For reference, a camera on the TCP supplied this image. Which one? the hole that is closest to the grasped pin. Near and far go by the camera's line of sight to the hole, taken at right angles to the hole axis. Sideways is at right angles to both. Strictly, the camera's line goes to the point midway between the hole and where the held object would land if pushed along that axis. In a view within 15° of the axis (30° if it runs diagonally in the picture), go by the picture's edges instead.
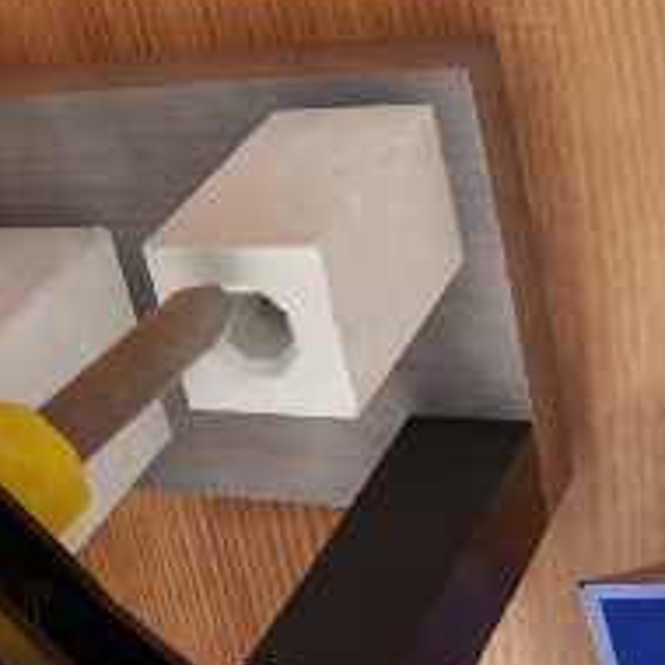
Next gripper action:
Tilt the grasped pin's back end 6 degrees right and 6 degrees closer to the camera, pivoting on its leading end. Move the grasped pin 6 mm right and 2 mm farther from the camera. Then push it straight in.
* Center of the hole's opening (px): [249, 332]
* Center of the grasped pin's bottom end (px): [218, 297]
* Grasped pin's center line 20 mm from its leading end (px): [119, 384]
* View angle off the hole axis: 42 degrees
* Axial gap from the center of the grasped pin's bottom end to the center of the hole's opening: 2 mm
